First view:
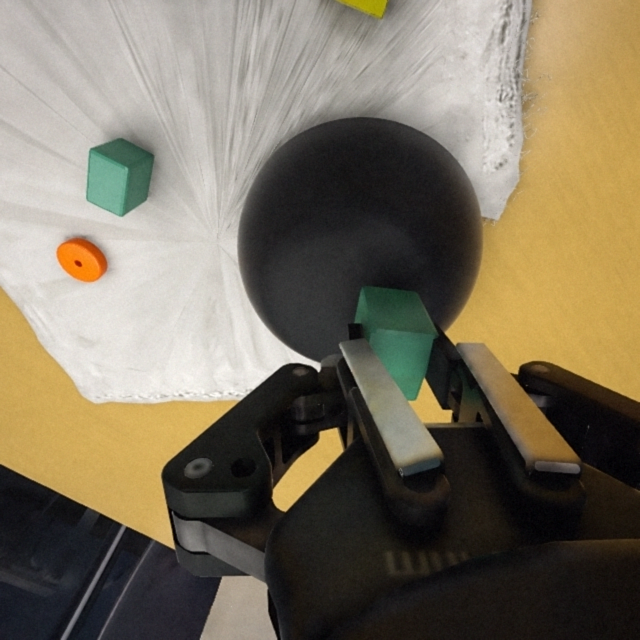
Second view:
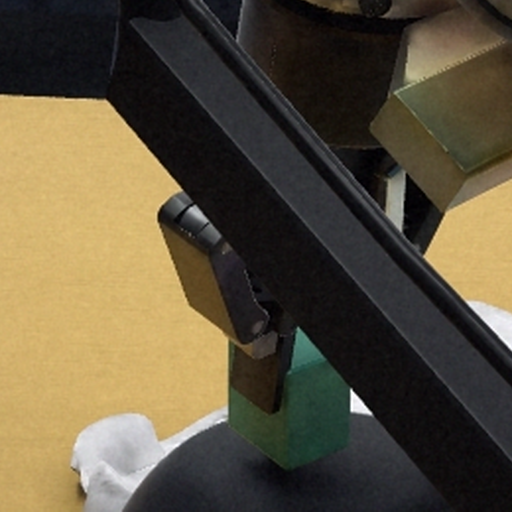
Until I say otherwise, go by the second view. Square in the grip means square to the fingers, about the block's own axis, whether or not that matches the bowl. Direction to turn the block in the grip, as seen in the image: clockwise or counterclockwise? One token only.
counterclockwise
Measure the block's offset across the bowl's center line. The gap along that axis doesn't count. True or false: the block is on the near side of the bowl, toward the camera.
True
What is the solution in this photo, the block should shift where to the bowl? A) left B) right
B
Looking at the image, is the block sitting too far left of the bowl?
Yes
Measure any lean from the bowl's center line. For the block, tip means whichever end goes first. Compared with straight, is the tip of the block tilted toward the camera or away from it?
The tip is tilted 10° away from the camera.
